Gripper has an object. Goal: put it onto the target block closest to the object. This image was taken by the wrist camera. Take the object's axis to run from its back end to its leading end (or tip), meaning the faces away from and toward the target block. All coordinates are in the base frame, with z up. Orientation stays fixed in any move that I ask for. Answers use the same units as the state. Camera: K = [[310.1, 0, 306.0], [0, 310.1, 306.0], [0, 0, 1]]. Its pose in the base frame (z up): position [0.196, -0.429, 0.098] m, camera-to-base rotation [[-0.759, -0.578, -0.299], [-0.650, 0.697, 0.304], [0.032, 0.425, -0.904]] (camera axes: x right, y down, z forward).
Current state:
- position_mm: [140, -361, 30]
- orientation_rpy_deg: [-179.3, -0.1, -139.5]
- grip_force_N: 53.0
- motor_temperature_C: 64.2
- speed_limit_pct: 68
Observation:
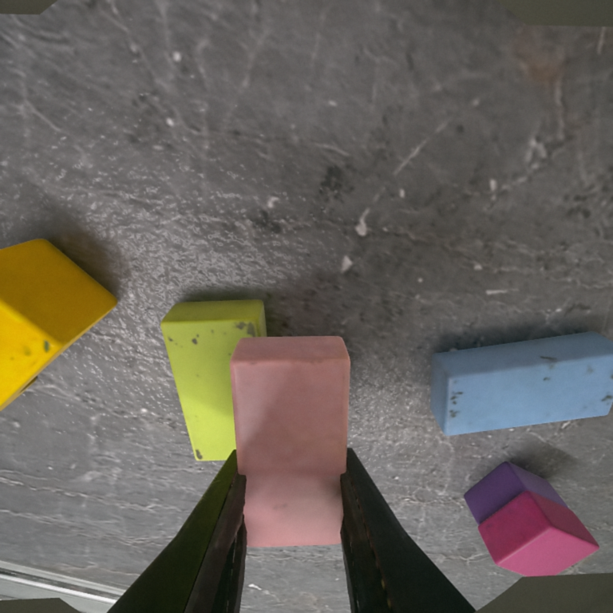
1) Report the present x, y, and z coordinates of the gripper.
[140, -361, 30]
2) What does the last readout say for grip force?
53.0 N
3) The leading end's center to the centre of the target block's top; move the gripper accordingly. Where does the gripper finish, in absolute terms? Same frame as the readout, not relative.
[159, -346, 19]
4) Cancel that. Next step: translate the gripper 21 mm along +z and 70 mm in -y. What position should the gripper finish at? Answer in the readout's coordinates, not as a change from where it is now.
[140, -431, 51]
